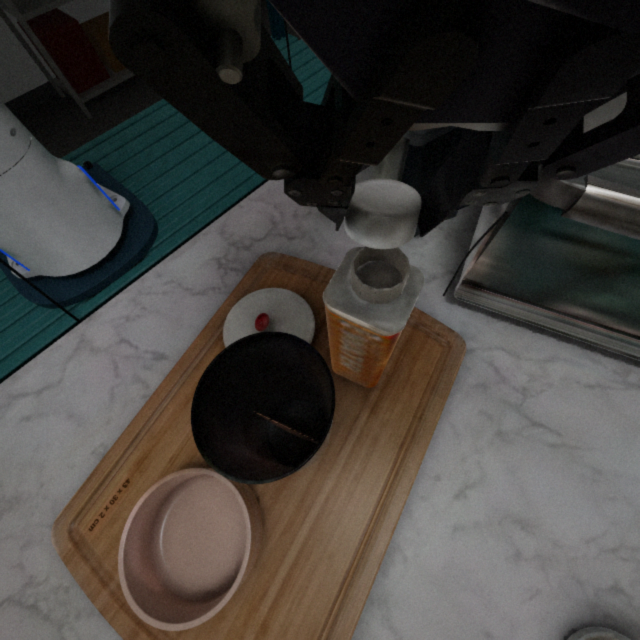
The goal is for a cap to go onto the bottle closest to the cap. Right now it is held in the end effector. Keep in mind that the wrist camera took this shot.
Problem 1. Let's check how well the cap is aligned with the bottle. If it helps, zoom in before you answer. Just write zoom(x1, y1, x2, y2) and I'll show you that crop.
zoom(300, 170, 470, 340)
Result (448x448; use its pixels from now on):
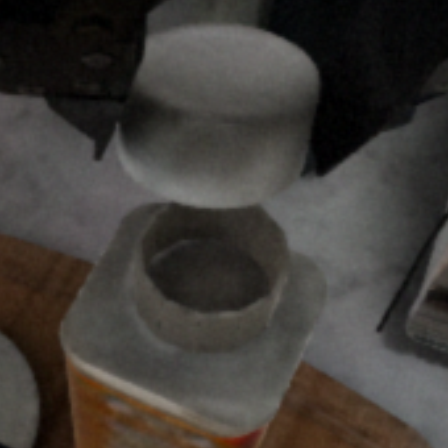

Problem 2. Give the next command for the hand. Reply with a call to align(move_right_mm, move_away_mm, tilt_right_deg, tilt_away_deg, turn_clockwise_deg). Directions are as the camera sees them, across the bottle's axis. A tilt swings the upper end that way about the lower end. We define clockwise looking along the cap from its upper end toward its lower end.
align(4.8, -13.7, 0, -14, 0)
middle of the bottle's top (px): (212, 253)
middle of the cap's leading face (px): (209, 153)
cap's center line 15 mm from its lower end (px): (218, 93)
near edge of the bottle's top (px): (201, 318)
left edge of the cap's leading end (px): (117, 141)
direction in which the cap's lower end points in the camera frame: [0.00, 0.64, 0.77]
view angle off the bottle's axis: 36 degrees
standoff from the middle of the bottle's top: 18.2 mm
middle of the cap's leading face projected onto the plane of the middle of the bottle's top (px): (200, 204)
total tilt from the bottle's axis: 14 degrees
